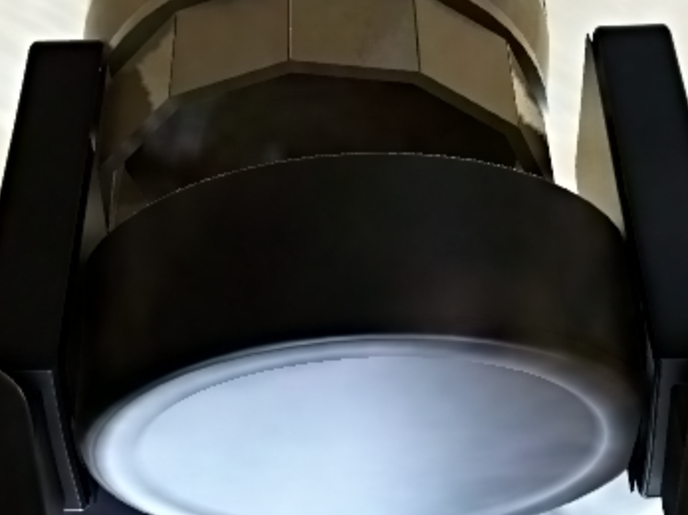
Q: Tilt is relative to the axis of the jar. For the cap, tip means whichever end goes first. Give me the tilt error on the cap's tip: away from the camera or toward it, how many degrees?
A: Toward the camera, 12°
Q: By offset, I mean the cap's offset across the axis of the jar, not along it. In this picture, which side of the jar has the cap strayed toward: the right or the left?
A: It has strayed toward the right.
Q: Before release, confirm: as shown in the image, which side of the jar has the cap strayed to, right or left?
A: Right
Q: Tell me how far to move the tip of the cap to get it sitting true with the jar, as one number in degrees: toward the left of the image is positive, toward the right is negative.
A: -2°
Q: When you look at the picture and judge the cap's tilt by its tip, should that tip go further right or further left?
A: The tip should go further right.
